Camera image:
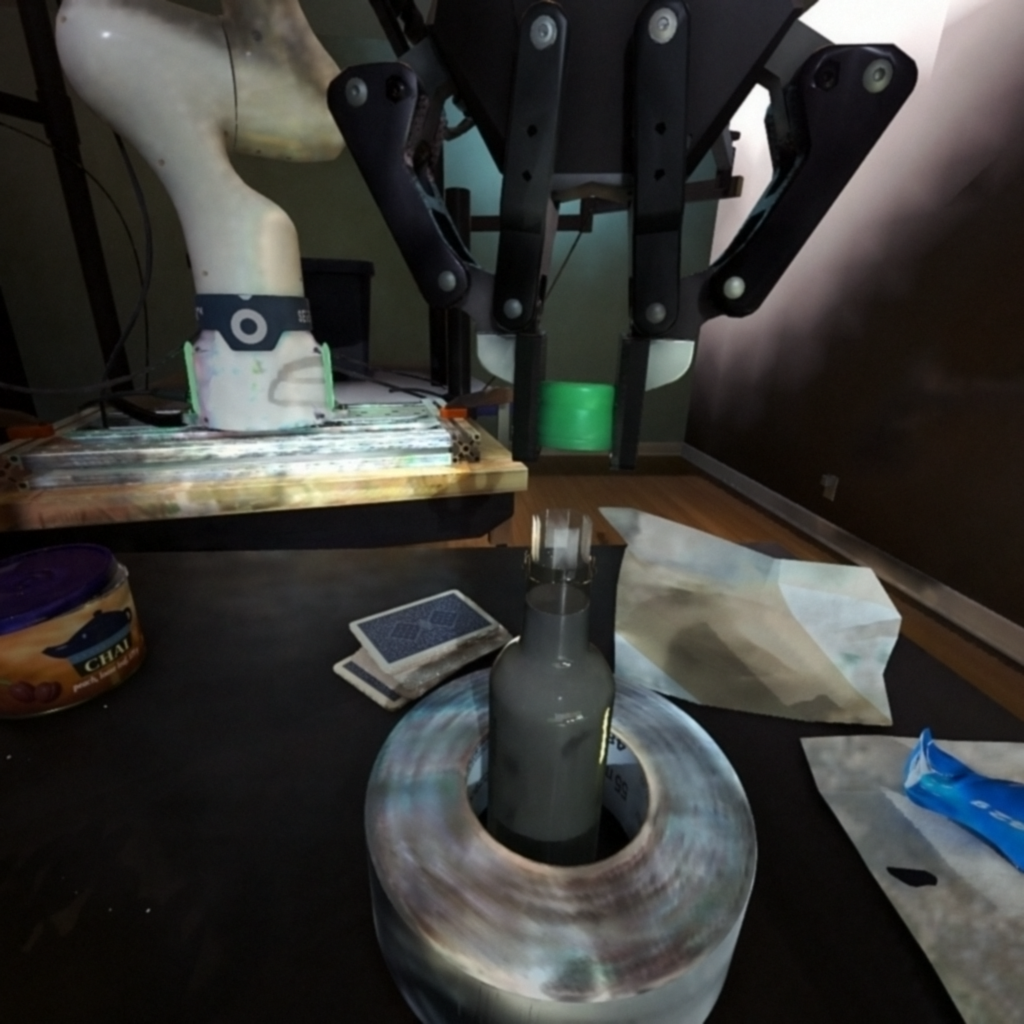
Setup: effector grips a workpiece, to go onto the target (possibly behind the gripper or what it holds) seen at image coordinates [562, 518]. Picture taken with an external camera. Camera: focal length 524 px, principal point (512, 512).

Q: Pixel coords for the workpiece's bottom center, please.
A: (573, 445)
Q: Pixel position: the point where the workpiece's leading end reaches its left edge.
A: (533, 442)
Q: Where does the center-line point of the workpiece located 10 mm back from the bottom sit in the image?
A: (576, 412)
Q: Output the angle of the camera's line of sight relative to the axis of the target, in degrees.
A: 68
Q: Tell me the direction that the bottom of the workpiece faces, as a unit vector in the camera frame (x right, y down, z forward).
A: [-0.05, 0.97, 0.25]
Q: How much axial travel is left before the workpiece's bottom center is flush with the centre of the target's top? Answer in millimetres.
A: 27.2 mm
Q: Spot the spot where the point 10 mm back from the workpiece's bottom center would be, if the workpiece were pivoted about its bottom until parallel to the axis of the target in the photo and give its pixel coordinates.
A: (576, 412)
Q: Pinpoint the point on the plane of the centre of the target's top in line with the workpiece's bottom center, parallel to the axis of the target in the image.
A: (568, 526)
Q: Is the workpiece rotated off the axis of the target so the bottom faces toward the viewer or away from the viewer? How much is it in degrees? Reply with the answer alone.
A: 6° toward
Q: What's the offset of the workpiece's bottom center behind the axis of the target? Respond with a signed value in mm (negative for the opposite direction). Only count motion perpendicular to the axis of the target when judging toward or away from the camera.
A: -6.3
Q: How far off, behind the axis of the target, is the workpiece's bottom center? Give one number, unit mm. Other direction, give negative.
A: -6.3
